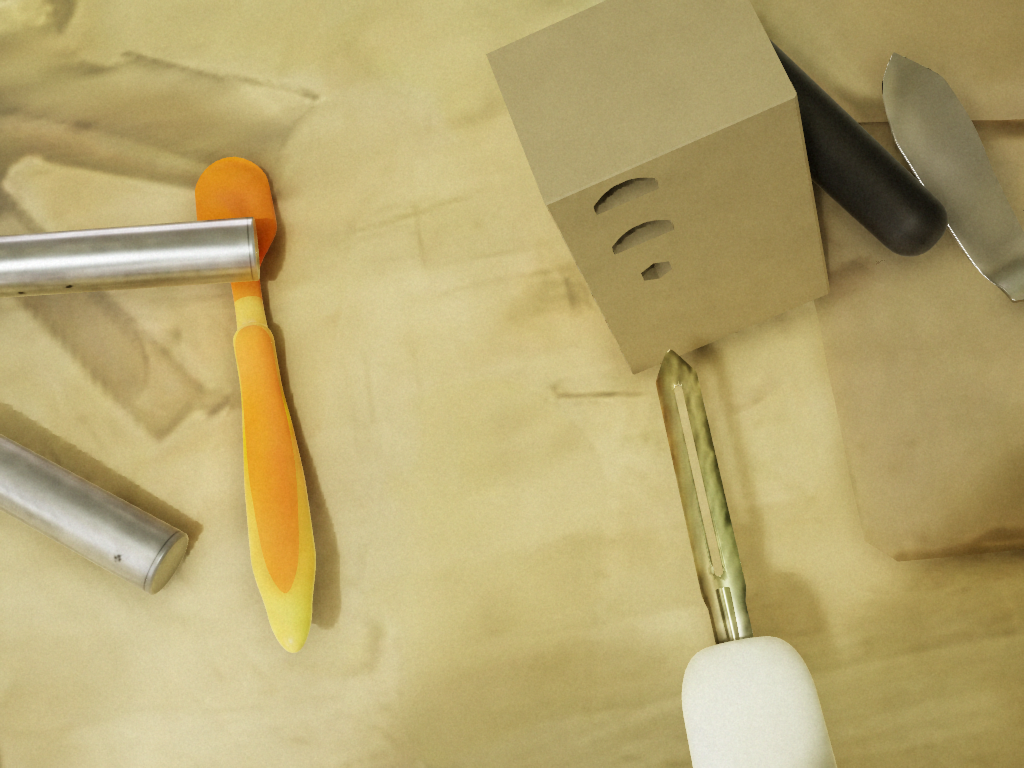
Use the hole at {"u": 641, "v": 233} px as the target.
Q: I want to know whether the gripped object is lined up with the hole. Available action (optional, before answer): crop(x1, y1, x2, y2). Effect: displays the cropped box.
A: crop(460, 210, 790, 540)
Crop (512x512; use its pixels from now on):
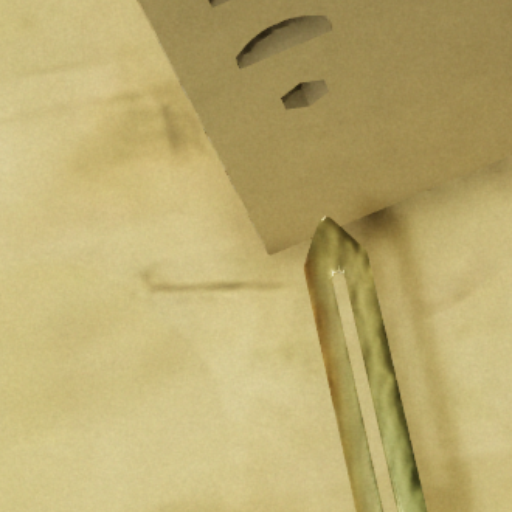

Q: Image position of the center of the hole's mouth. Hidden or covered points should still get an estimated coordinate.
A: (281, 37)

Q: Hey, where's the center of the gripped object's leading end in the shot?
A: (324, 217)

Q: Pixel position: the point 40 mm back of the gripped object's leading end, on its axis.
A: (380, 470)

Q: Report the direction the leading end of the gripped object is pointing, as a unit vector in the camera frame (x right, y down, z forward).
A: [-0.16, -0.91, 0.39]

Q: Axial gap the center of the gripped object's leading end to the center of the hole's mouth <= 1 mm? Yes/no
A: no

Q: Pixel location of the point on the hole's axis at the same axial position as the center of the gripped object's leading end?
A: (345, 187)

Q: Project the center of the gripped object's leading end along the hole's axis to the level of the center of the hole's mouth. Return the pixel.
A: (263, 68)

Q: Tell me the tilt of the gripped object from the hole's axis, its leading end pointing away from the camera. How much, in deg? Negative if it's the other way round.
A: -2

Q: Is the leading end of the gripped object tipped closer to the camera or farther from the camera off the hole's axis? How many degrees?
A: closer, 2 degrees

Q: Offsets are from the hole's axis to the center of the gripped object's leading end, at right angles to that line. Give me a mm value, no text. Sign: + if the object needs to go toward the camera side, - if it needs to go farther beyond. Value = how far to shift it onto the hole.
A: 7

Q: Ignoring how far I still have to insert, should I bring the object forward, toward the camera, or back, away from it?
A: I should bring it forward.

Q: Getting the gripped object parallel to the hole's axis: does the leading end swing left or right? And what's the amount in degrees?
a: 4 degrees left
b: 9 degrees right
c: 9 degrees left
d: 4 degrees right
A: c

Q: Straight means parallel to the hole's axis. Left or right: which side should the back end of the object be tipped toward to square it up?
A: Right

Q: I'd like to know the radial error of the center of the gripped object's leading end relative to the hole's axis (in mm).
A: 8 mm

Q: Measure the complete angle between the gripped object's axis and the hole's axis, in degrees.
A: 9 degrees
